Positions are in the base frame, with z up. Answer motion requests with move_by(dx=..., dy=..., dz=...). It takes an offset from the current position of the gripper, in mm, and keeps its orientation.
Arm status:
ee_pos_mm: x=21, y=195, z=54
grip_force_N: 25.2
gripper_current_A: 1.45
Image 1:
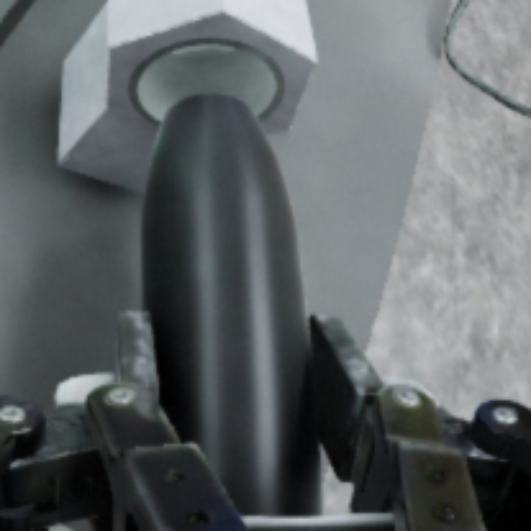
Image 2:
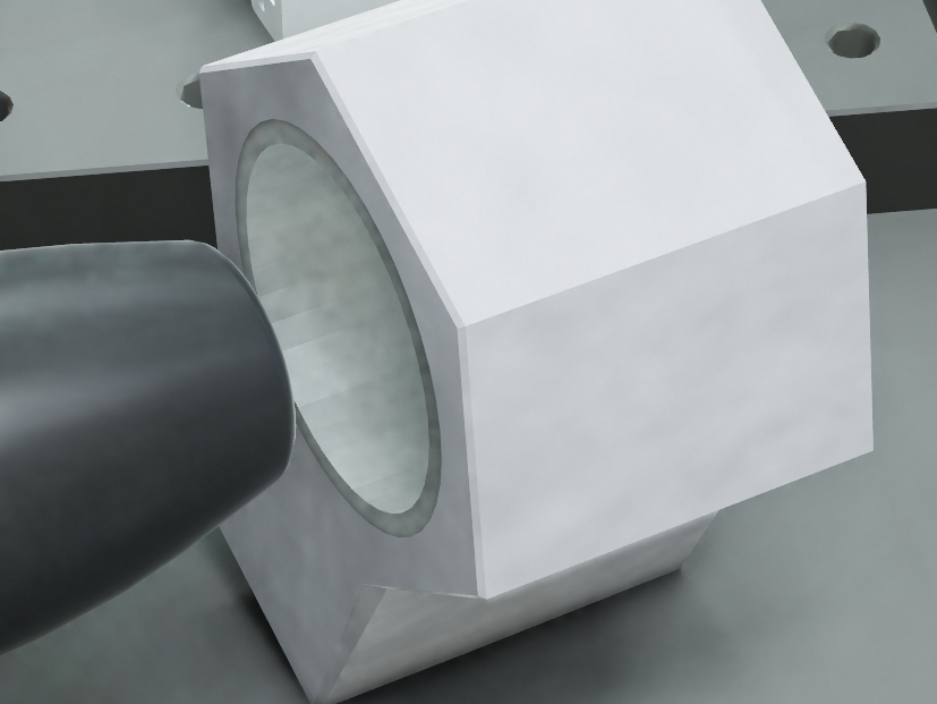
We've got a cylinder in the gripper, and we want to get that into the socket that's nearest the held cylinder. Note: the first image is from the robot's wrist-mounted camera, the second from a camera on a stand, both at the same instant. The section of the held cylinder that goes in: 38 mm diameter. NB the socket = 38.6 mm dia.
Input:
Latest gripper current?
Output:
1.45 A
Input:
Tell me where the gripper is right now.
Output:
x=21, y=195, z=54
